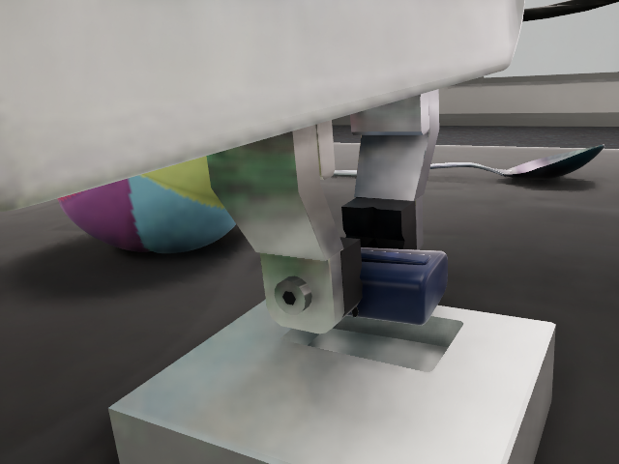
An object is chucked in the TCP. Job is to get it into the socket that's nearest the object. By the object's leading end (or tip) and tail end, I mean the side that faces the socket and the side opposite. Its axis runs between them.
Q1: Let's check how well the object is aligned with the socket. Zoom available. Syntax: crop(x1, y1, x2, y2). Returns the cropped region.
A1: crop(170, 114, 520, 464)
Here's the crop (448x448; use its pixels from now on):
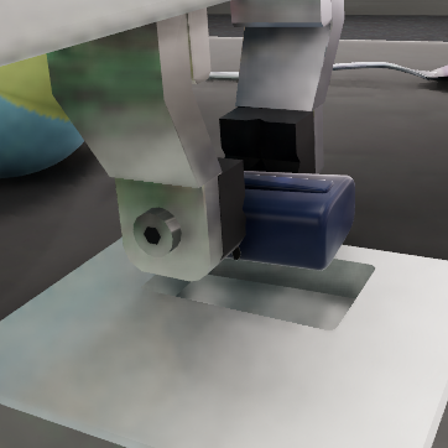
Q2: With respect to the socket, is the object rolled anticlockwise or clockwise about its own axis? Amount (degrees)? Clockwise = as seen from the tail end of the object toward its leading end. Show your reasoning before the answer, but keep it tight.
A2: Across its leading end, its midline runs from (164, 229) to (340, 252)
Matched to the socket, that would run from (167, 227) to (338, 255)
So it's rolled about 4° anticlockwise
So: 4° anticlockwise
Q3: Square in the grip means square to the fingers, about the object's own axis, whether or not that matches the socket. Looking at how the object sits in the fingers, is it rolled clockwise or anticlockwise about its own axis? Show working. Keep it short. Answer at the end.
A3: Across its leading end, its midline runs from (164, 229) to (340, 252)
Square in the fingers, that would run from (169, 226) to (337, 256)
So it's rolled about 6° anticlockwise
So: Anticlockwise
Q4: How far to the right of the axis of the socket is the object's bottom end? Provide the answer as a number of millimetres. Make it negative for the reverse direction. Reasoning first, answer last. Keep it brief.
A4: Leading end at (247, 240), socket at (258, 277)
Gap along the axis ≈ 5.4 mm
Pushed straight in, it lands at (249, 264)
Its miss has a component of 8.2 px to the left
Scale that way ≈ 5.03 px/mm
Offset = 8.2 / 5.03 = 1.6 mm
So: -1.6
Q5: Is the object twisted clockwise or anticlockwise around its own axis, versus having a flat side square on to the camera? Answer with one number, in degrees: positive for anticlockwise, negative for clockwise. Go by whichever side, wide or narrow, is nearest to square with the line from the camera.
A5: -22
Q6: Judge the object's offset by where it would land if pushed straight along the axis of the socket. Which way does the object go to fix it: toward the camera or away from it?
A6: Toward the camera, 5.8 mm.
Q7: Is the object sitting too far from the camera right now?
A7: Yes
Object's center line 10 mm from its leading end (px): (245, 194)
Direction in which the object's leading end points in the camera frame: [0.07, 0.95, 0.29]
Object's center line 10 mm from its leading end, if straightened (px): (245, 194)
